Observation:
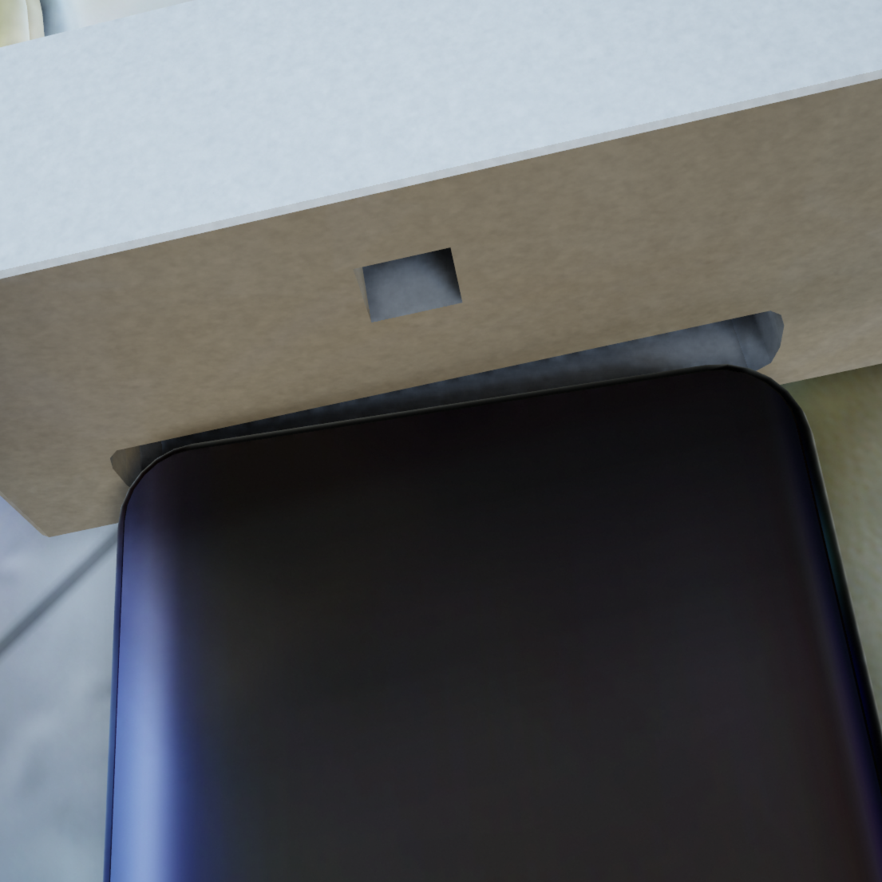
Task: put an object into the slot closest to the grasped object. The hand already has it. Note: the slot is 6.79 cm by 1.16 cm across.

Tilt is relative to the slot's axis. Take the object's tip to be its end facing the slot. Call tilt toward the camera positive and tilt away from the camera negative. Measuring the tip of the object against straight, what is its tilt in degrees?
+4°
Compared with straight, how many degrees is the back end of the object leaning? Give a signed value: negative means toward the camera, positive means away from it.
+4°
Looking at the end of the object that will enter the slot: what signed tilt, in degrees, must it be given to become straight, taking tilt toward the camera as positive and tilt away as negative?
-4°
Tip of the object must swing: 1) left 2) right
1
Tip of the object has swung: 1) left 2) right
2
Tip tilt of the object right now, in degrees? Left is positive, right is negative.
-5°
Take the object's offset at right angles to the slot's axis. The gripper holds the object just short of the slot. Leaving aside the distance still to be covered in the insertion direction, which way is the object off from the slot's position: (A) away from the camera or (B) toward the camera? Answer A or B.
B
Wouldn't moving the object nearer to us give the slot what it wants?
No
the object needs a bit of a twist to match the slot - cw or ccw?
cw
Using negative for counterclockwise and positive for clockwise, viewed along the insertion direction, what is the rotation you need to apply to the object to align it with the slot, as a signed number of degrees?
+3°
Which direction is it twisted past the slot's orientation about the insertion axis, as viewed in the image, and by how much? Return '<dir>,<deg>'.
counterclockwise,3
